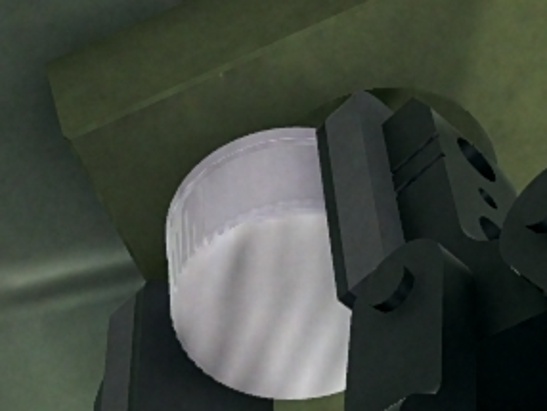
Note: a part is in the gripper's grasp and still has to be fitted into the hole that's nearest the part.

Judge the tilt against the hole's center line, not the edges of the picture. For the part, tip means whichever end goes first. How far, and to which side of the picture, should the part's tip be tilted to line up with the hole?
9° to the left
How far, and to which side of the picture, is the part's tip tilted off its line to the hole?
9° to the right
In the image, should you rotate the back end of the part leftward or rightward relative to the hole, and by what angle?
Rightward, 9°
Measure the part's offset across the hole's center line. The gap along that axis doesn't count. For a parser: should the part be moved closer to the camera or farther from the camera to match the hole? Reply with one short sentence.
It should be moved farther from the camera.
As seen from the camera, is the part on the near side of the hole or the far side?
near
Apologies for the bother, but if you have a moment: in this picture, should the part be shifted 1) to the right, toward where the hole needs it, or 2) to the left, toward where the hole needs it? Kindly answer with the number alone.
1
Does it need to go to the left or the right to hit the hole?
right
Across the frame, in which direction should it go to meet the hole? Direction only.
right
